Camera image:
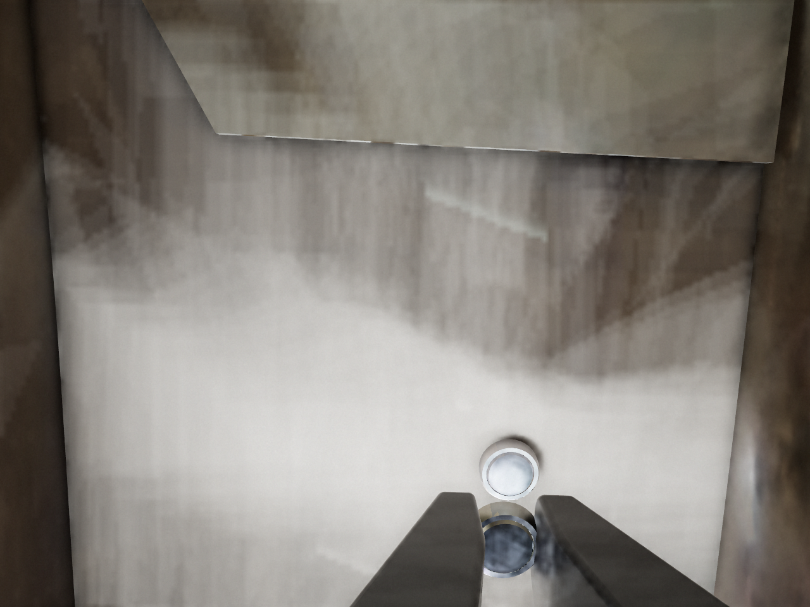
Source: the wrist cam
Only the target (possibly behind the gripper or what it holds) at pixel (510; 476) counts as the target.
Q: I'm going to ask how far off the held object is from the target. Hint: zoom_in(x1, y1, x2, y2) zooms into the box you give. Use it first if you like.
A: zoom_in(280, 300, 560, 580)
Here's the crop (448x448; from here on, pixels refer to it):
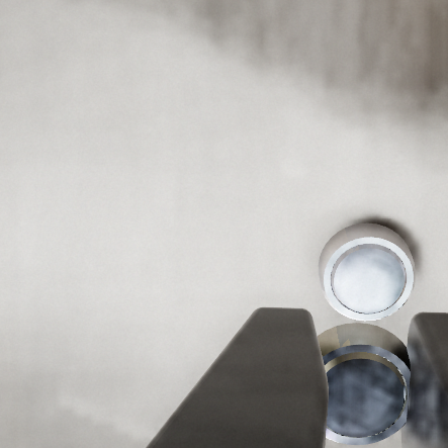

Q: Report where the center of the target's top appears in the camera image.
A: [369, 282]

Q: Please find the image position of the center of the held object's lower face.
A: [354, 373]

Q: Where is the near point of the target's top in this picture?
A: [359, 239]

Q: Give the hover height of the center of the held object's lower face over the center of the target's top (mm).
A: 25

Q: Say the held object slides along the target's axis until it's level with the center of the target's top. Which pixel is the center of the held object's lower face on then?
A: [327, 241]

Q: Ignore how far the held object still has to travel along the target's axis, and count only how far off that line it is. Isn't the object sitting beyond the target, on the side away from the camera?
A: No

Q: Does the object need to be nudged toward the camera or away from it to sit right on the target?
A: Away from it

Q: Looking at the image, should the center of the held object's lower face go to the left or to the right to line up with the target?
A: Right

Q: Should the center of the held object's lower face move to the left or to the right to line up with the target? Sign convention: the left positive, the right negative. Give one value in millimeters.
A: -3

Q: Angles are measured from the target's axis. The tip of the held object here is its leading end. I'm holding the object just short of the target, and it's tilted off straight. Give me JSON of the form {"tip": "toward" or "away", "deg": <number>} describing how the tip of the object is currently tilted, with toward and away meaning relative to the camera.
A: {"tip": "toward", "deg": 2}

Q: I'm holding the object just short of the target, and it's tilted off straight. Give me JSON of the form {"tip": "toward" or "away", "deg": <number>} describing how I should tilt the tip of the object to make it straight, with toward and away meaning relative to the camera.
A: {"tip": "away", "deg": 2}
